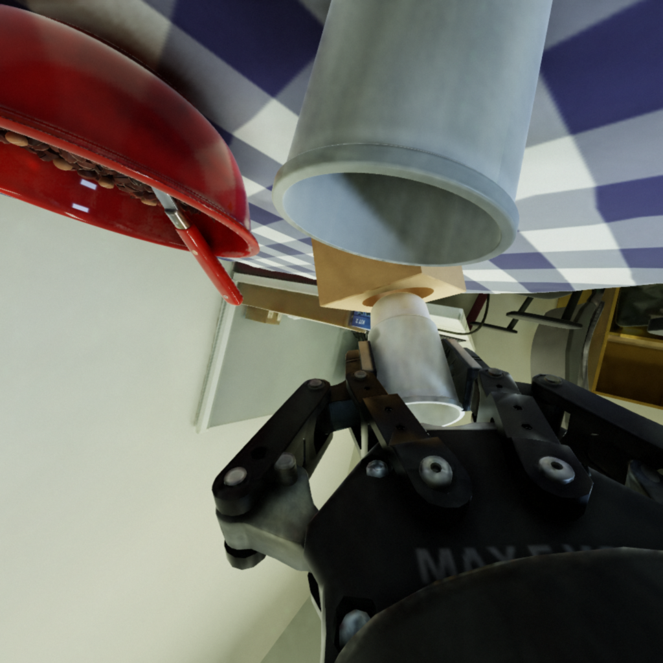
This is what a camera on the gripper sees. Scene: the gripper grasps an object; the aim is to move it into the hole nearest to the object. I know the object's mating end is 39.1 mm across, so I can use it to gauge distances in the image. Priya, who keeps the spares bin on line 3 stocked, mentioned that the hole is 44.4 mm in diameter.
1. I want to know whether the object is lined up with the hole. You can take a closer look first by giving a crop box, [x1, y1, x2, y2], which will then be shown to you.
[270, 260, 450, 440]
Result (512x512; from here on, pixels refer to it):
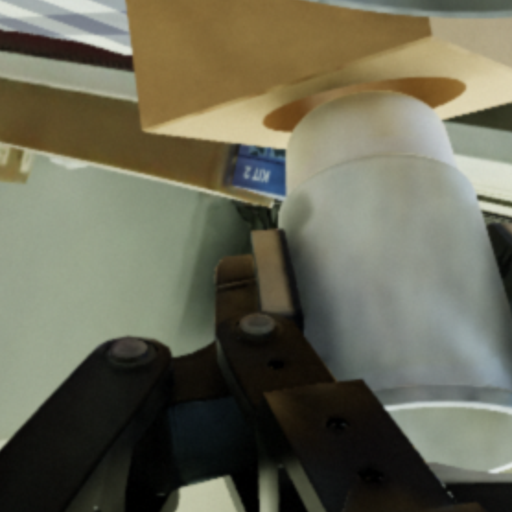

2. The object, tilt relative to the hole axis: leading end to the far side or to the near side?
far side

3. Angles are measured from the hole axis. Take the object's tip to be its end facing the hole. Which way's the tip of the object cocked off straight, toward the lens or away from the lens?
Away
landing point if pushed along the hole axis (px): (357, 102)
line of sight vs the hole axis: 78°

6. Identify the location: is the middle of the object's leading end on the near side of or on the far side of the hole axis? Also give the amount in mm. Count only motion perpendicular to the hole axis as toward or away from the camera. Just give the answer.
near side, 5.8 mm

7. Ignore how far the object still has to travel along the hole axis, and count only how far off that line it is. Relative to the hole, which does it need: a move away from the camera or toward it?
away
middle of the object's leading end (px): (362, 131)
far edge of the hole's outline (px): (364, 126)

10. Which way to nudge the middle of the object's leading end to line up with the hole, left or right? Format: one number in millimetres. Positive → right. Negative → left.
0.8

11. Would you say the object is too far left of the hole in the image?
Yes
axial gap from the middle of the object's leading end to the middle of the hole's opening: 6.4 mm
